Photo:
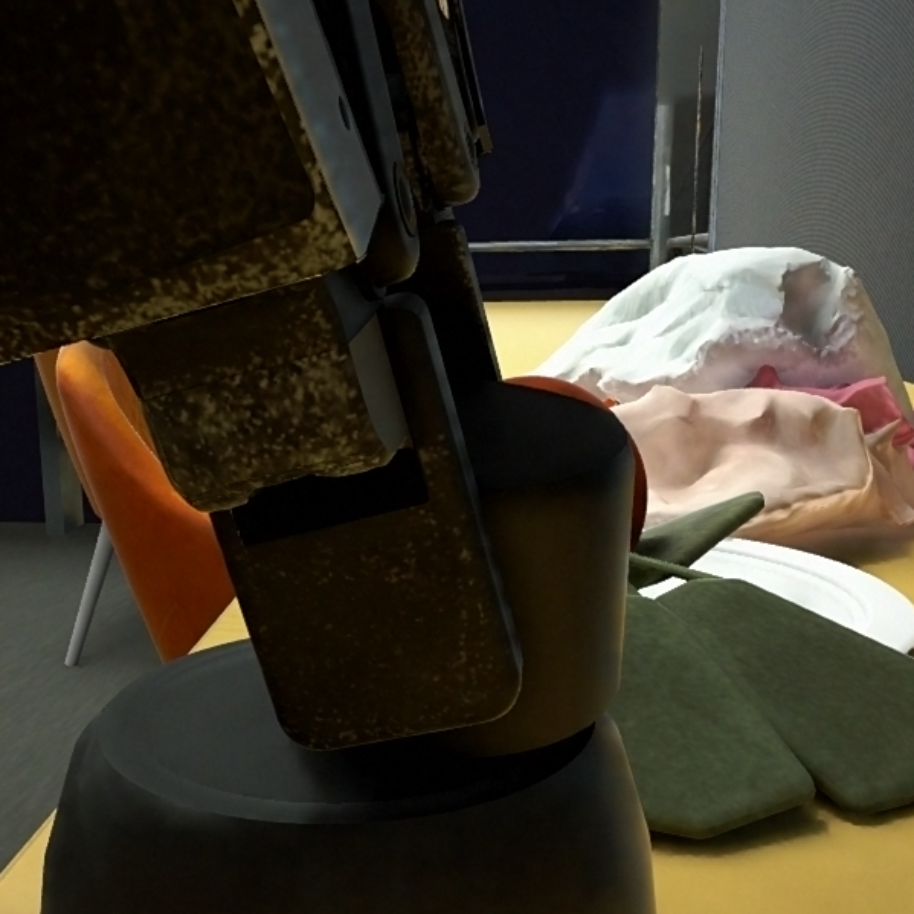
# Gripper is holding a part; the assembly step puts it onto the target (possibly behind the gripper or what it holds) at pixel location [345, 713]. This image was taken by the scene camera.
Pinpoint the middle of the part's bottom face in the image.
(446, 661)

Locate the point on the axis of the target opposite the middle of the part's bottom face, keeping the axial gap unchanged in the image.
(344, 659)

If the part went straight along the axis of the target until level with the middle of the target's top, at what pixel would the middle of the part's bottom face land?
(446, 715)

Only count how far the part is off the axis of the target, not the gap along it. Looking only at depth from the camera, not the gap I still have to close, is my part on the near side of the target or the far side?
It's on the near side.

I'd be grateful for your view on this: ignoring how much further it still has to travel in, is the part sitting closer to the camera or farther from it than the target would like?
closer

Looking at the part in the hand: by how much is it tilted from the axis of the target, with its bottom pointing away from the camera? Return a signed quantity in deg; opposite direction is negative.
9.4

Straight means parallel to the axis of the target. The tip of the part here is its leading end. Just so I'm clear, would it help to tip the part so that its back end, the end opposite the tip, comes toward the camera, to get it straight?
No
